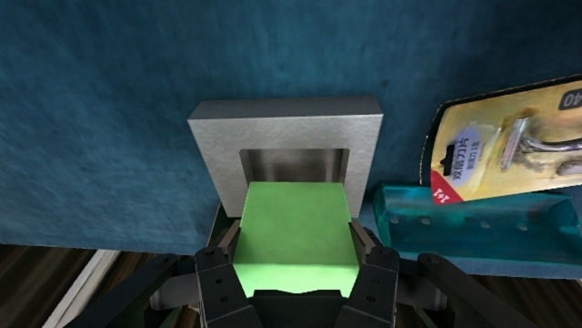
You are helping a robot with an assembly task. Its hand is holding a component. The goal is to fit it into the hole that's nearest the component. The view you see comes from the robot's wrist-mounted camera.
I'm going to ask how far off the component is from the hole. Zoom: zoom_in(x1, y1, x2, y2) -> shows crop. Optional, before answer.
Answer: zoom_in(190, 90, 410, 310)
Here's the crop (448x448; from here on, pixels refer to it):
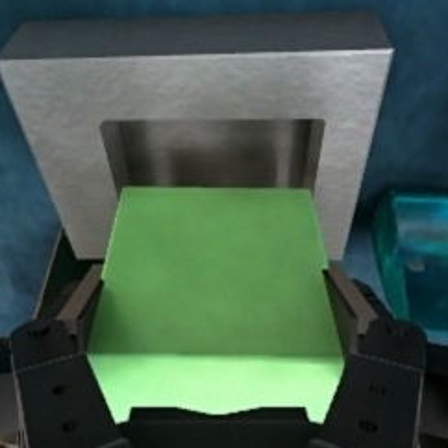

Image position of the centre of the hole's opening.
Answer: (213, 189)

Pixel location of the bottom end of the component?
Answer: (215, 240)

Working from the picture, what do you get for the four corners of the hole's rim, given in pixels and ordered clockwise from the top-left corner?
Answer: (95, 120), (326, 116), (307, 242), (129, 242)

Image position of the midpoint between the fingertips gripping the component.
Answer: (215, 293)

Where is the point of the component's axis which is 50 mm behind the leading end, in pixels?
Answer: (209, 357)

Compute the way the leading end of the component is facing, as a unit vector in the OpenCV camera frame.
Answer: [0.05, -0.60, 0.80]

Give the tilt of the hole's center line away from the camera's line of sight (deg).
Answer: 47°

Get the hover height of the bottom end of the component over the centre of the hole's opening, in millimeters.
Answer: 4 mm

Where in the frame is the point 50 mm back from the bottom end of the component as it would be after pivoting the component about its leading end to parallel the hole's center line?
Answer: (210, 363)

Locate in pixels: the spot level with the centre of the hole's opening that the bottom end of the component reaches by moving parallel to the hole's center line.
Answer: (215, 233)

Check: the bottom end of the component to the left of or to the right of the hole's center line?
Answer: Right

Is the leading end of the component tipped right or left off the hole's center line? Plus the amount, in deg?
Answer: 0°

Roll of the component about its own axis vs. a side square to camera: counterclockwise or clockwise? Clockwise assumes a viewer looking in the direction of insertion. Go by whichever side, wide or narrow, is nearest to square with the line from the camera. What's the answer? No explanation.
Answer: Counterclockwise

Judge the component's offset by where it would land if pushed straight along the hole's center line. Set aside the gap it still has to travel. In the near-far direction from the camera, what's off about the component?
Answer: It's too far from the camera.

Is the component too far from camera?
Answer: Yes

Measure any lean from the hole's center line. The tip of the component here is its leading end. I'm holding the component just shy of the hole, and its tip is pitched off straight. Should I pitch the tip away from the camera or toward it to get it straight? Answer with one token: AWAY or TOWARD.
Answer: TOWARD

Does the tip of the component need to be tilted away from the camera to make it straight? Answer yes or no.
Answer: no
